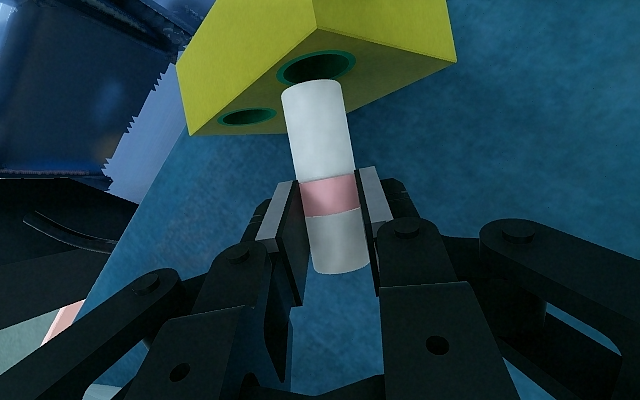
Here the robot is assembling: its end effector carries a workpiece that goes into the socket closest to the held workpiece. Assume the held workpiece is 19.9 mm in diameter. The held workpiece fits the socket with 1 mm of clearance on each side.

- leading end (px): [310, 89]
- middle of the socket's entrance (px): [316, 70]
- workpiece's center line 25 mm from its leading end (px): [324, 164]
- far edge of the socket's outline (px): [317, 81]
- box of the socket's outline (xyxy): [283, 54, 348, 83]
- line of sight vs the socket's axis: 68.8°
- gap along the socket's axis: 5.7 mm
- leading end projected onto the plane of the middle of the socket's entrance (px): [307, 72]
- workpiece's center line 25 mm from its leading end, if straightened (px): [324, 163]
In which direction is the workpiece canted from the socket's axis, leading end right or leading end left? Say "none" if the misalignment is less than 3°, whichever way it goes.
none
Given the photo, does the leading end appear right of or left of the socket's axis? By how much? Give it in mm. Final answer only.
left, 3.0 mm
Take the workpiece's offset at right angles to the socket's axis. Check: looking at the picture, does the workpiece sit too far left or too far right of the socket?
Too far left
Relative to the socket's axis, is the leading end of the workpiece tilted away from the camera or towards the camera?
towards
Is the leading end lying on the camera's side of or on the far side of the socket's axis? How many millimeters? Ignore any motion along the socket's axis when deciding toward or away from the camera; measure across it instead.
far side, 0.1 mm
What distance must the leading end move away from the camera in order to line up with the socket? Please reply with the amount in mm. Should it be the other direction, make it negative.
-0.1
